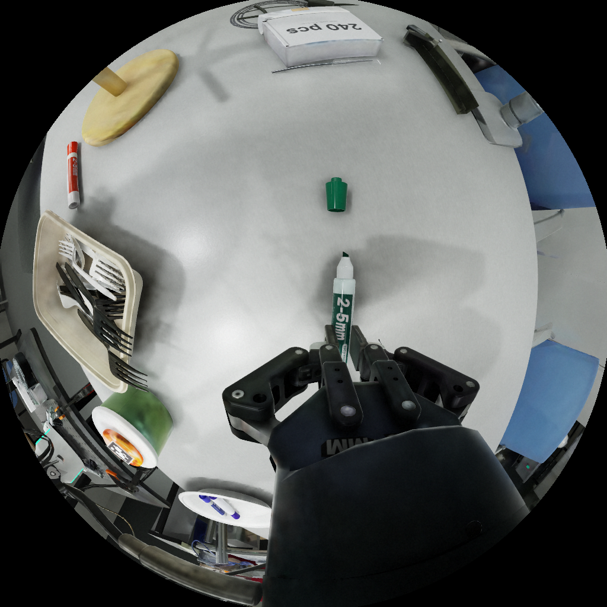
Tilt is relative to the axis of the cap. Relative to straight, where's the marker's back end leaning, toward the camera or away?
It's leaning toward the camera.
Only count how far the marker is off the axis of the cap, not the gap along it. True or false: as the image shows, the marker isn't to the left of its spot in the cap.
True
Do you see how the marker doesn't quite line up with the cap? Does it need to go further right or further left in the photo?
It needs to go further left.
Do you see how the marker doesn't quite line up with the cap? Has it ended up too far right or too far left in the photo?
It's ended up too far right.
